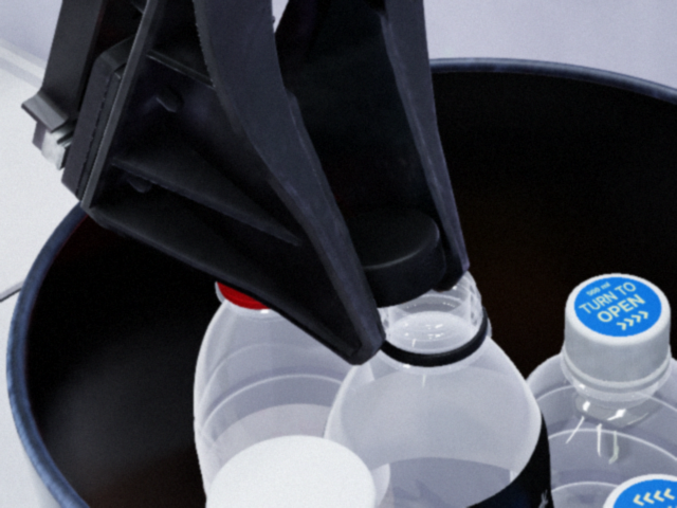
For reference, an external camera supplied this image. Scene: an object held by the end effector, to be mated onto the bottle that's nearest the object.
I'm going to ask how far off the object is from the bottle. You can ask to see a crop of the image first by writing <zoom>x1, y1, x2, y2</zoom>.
<zoom>250, 150, 550, 450</zoom>
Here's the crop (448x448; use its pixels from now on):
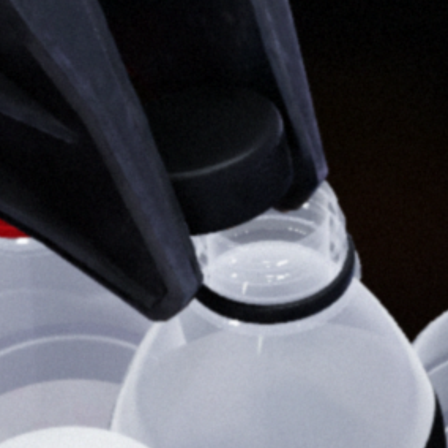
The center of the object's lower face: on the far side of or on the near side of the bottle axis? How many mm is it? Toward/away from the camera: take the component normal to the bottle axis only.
5 mm to the near side
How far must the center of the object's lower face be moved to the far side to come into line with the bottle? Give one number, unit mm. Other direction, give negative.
5
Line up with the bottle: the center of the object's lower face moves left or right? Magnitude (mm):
10 mm right
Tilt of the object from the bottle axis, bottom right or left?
Right
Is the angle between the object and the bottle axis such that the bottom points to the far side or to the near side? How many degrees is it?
7.8° to the near side
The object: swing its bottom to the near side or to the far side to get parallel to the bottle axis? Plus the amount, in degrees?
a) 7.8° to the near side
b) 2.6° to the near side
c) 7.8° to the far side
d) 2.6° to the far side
c
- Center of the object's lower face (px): (205, 187)
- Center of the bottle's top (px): (266, 205)
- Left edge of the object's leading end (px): (119, 202)
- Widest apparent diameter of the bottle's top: 141 px
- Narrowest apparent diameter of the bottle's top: 90 px
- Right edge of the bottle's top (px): (338, 201)
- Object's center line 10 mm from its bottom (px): (194, 136)
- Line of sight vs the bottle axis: 50.3°
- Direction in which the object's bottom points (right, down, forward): [0.21, 0.85, 0.49]
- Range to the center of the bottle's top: 35.1 cm
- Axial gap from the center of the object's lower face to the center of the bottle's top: 9 mm
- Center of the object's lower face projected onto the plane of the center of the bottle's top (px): (208, 226)
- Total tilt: 11.1°
